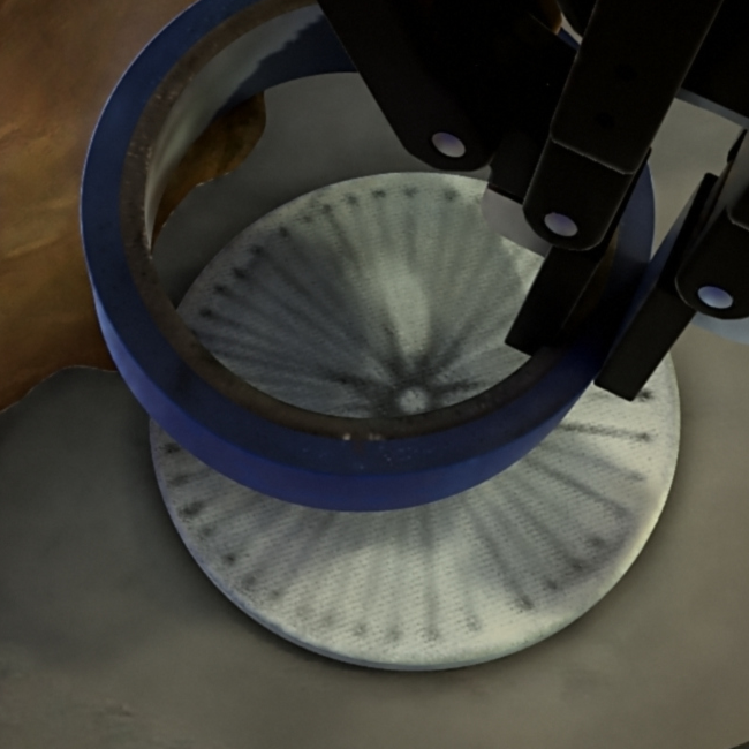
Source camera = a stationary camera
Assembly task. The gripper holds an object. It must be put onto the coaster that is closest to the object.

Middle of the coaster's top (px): [413, 399]
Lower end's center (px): [359, 255]
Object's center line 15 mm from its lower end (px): [365, 219]
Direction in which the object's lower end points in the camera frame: [-0.08, 0.31, 0.95]
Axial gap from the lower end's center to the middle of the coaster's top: 33.4 mm
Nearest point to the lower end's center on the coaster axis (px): [413, 327]
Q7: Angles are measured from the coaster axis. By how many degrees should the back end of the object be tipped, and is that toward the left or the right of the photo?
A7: 6°, toward the left.
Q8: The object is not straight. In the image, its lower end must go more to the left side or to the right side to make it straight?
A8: right
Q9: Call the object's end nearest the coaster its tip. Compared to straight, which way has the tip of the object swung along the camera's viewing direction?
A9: Away from the camera
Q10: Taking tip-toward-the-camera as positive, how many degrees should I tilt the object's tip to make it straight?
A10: 4 degrees
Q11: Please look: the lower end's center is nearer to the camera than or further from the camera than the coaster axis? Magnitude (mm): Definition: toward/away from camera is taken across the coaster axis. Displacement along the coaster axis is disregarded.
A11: 14.6 mm further
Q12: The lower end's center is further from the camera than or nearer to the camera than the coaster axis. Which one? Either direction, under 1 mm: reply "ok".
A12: Further
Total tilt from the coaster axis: 7°
